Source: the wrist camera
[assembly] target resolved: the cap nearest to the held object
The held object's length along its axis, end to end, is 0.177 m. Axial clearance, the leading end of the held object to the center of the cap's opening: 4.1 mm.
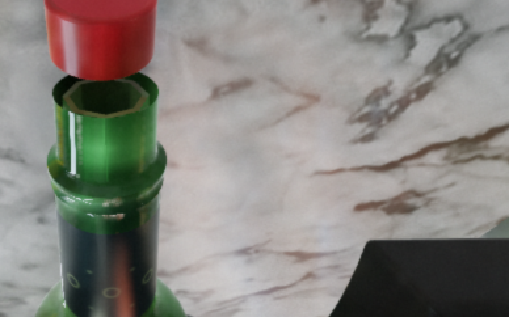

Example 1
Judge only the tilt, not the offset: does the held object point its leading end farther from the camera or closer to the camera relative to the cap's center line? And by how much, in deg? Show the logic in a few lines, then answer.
Leading end at [105, 89]
50 mm back along its center line: [109, 259]
If it were straight, that would be at [107, 225]
The difference has a component of 35.8 px closer to the camera
At about 3.46 px/mm, that's 35.8 / 3.46 = 10.3 mm
Its rear end leans asin(10.3 / 50) = 12° that way, so its leading end points farther from the camera
So: Farther, 12°
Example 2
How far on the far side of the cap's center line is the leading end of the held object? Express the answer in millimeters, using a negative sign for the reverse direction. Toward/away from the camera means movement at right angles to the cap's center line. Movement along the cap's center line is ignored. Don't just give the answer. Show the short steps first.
Leading end at [105, 89], cap at [101, 48]
Gap along the axis ≈ 4.1 mm
Pushed straight in, it lands at [105, 74]
Its miss has a component of 26.6 px closer to the camera
Scale that way ≈ 2.77 px/mm
Offset = 26.6 / 2.77 = 9.6 mm
So: -9.6
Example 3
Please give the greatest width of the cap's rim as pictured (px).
101 px
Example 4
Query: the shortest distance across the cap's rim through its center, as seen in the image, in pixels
57 px
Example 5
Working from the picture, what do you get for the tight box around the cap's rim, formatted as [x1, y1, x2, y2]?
[51, 21, 152, 79]
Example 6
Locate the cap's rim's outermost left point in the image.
[51, 48]
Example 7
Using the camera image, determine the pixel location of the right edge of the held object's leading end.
[158, 88]
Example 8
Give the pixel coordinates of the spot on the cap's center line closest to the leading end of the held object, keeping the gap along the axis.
[102, 62]
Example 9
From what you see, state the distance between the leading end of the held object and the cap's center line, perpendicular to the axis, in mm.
9.6 mm
